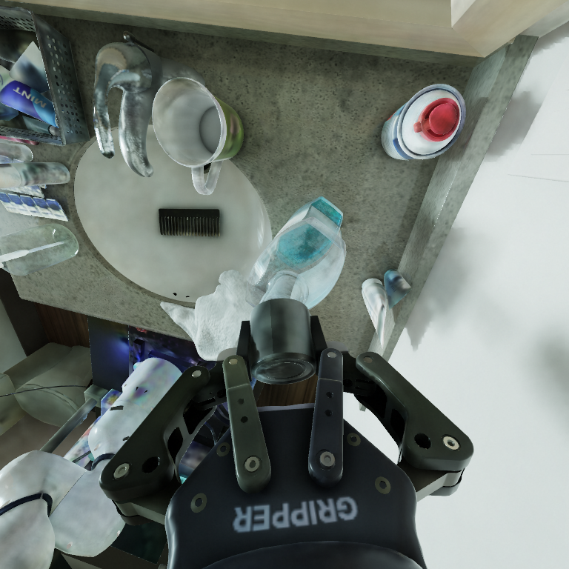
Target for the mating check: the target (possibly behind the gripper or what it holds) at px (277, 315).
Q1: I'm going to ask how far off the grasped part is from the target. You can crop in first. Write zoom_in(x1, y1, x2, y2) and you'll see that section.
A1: zoom_in(210, 230, 370, 390)
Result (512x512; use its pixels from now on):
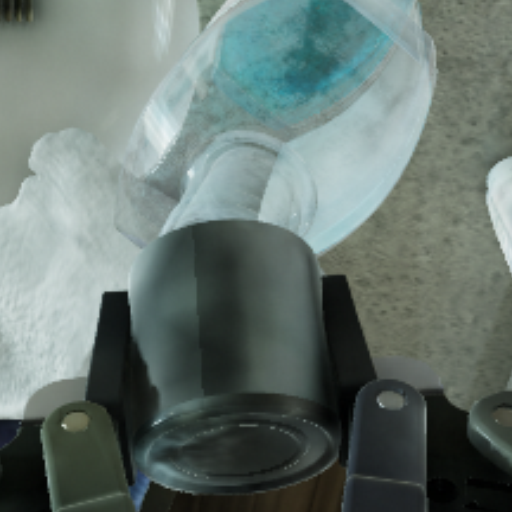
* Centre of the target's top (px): (217, 273)
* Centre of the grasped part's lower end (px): (224, 276)
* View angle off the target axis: 36°
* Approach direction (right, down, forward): [0.19, -0.44, 0.88]
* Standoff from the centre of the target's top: 0.0232 m
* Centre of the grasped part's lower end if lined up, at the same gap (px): (197, 328)
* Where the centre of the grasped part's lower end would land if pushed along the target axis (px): (243, 225)
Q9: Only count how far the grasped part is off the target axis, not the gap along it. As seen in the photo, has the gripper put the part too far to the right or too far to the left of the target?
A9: It has put it too far to the right.
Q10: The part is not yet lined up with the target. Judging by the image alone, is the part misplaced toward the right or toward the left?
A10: Toward the right
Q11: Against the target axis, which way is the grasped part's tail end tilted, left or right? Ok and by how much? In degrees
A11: 20° right
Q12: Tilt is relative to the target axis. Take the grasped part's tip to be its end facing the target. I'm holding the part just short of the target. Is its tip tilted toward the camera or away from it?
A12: Toward the camera.
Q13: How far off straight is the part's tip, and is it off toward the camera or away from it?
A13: 16°, toward the camera
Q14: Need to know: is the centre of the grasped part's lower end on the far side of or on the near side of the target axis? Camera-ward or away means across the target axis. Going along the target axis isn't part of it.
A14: Near side
